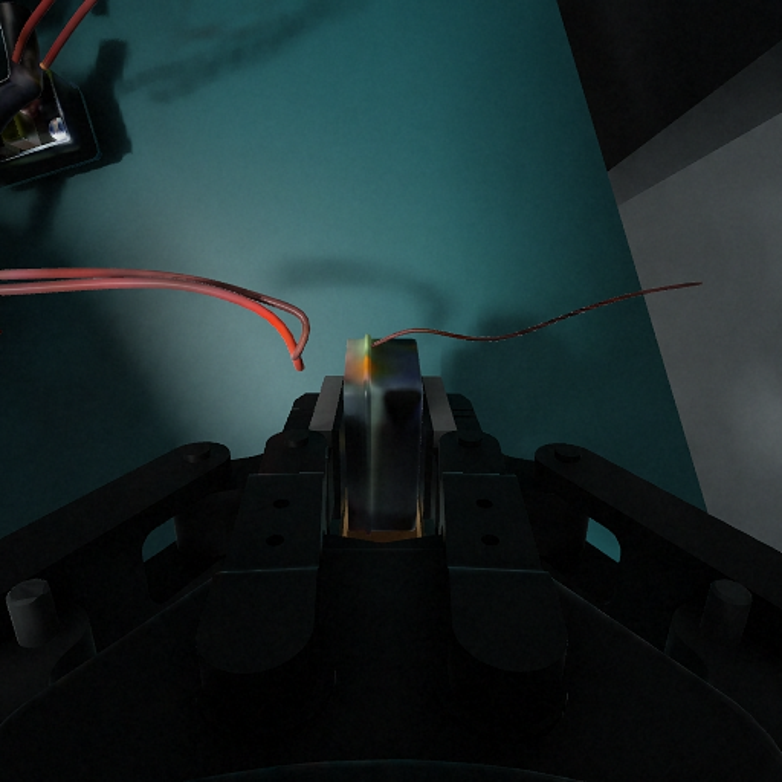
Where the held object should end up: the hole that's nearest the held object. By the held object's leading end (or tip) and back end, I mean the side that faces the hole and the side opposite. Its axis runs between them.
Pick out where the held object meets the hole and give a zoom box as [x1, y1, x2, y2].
[190, 230, 590, 630]
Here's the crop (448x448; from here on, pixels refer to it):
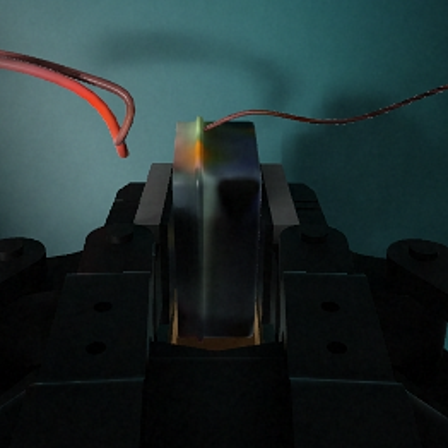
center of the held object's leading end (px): [214, 307]
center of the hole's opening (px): [215, 323]
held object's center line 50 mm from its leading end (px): [214, 131]
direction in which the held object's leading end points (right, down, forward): [-0.01, 0.83, 0.55]
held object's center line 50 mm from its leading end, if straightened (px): [213, 118]
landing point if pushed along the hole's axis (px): [214, 324]
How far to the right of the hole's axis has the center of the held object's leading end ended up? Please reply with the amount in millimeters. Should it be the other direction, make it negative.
-0.2
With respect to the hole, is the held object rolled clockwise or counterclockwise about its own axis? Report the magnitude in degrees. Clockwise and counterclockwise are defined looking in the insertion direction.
counterclockwise, 1°
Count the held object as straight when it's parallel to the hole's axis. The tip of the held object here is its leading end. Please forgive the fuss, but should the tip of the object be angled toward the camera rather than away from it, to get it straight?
Yes
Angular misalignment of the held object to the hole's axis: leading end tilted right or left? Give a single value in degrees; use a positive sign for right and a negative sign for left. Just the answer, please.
0
